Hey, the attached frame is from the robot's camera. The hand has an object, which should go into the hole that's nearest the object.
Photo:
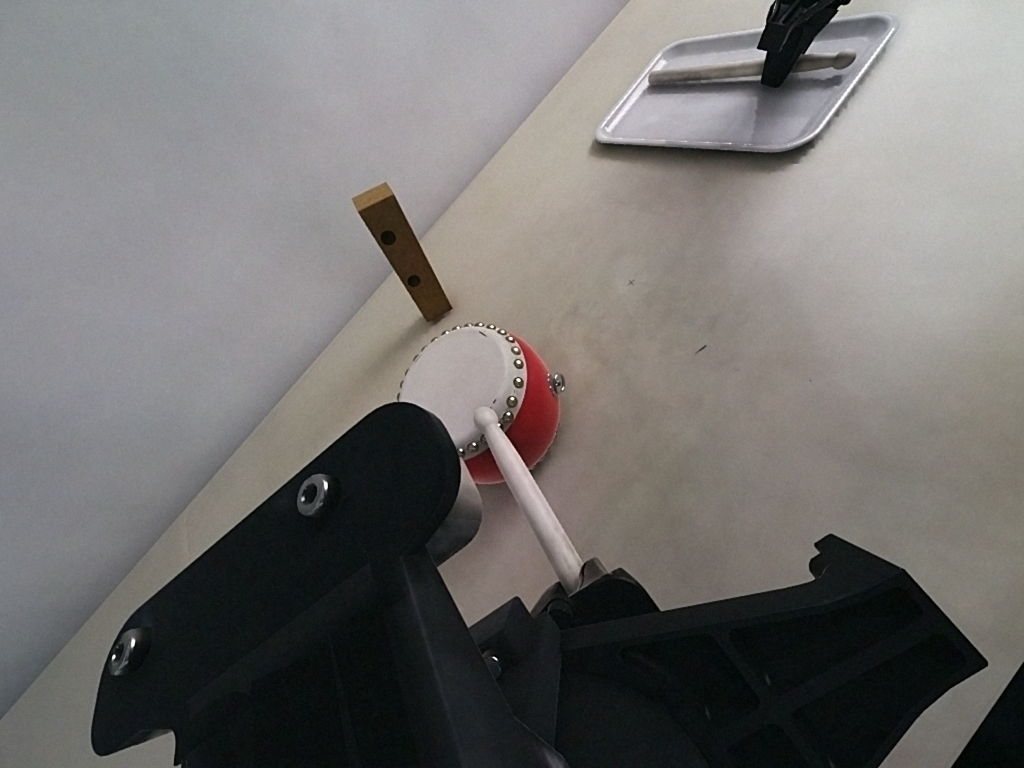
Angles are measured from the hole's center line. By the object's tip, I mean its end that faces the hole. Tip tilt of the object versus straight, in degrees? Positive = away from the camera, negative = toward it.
-5°
